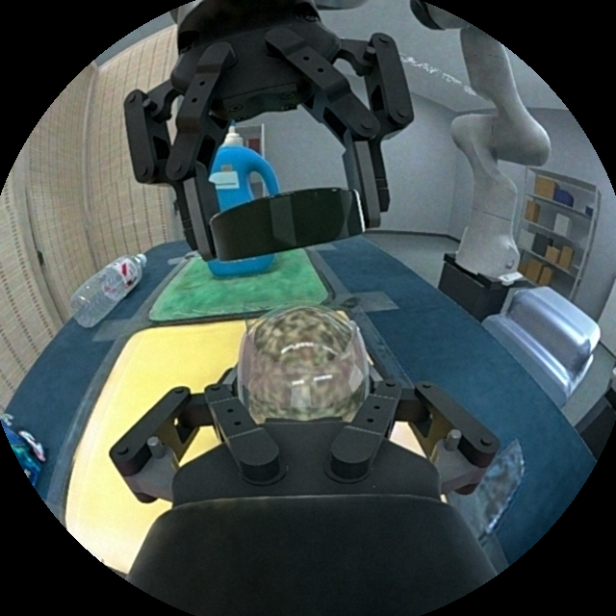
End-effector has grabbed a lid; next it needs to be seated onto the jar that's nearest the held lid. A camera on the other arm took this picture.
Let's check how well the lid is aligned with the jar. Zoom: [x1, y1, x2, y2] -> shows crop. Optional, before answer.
[190, 170, 390, 370]
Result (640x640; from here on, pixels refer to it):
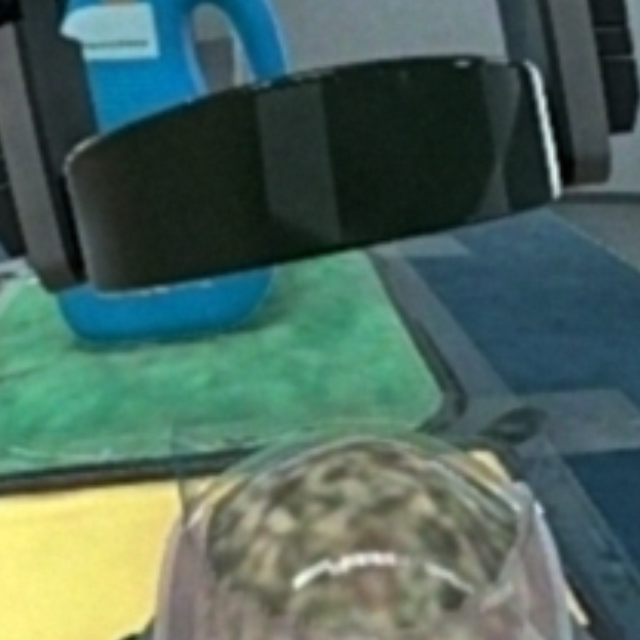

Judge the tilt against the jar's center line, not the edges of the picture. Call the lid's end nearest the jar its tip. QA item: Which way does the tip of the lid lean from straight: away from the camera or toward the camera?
The tip leans 11° toward the camera.

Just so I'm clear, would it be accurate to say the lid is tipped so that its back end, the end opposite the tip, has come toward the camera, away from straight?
No

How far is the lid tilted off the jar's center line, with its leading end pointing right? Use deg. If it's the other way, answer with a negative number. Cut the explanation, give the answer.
+10

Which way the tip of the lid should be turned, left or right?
It should be turned to the left.

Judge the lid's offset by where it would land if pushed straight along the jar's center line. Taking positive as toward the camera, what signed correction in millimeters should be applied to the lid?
-2 mm
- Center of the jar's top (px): x=358, y=471
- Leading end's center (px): x=324, y=236
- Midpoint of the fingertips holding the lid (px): x=320, y=214
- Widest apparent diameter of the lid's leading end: 476 px
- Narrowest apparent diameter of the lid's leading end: 34 px
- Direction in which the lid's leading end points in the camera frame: [0.18, 0.92, 0.35]
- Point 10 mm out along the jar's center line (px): x=357, y=419
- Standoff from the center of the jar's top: 41 mm
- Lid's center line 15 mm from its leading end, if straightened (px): x=322, y=128
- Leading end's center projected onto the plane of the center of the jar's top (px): x=332, y=480
